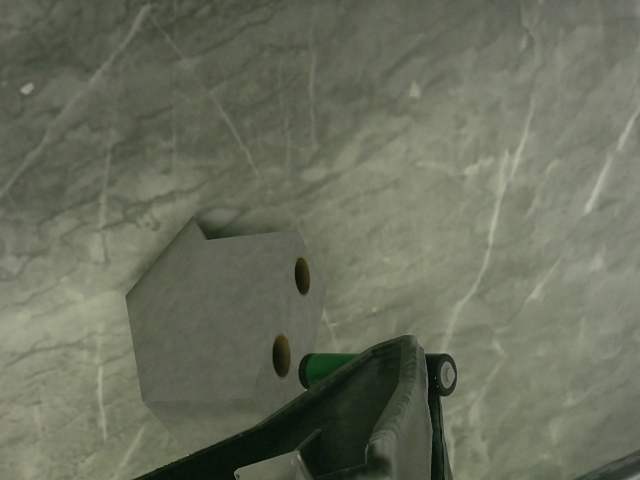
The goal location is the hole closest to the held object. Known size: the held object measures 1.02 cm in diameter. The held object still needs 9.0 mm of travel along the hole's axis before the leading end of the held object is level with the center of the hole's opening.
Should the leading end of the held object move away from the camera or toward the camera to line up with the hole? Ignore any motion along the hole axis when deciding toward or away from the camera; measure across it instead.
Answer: away
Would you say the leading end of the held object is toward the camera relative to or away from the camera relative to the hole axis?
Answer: toward
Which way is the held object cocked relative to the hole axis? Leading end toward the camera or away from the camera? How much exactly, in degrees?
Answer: away, 17 degrees
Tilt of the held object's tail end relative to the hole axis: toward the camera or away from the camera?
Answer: toward
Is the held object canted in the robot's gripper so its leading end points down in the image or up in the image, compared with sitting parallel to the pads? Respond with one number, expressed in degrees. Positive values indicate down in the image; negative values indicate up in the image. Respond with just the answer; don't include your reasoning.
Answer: -1
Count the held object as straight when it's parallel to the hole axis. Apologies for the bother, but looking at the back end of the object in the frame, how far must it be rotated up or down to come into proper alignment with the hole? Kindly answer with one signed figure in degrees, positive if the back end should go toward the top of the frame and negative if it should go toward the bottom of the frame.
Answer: +3°
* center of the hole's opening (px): [281, 356]
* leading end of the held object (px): [308, 371]
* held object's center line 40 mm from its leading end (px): [435, 374]
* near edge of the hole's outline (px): [272, 356]
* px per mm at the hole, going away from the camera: 1.5
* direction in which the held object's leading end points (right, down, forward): [-0.77, 0.09, 0.63]
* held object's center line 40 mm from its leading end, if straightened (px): [453, 365]
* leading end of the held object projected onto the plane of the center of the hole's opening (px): [278, 372]
